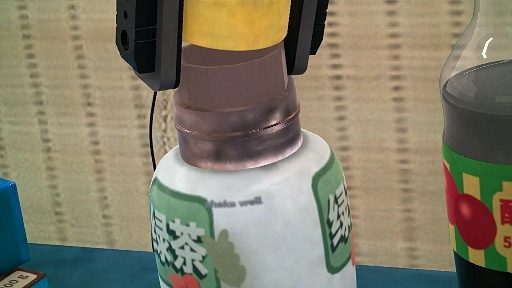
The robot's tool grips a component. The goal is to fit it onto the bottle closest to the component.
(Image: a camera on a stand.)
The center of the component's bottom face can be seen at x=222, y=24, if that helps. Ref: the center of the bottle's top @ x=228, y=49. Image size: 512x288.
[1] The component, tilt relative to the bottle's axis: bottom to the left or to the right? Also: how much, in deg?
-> left, 12.9°
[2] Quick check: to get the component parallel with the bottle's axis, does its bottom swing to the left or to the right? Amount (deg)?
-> right, 12.9°
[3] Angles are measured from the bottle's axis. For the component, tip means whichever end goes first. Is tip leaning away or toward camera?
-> away
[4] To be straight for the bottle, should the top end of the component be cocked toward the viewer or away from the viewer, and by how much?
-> Away from the viewer, 6.6°
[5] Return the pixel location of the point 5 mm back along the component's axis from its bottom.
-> x=224, y=9
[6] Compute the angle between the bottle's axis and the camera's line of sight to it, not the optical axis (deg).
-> 72.8°
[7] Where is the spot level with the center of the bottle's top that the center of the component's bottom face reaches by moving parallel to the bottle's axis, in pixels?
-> x=225, y=47
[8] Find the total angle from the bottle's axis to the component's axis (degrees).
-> 14.5°
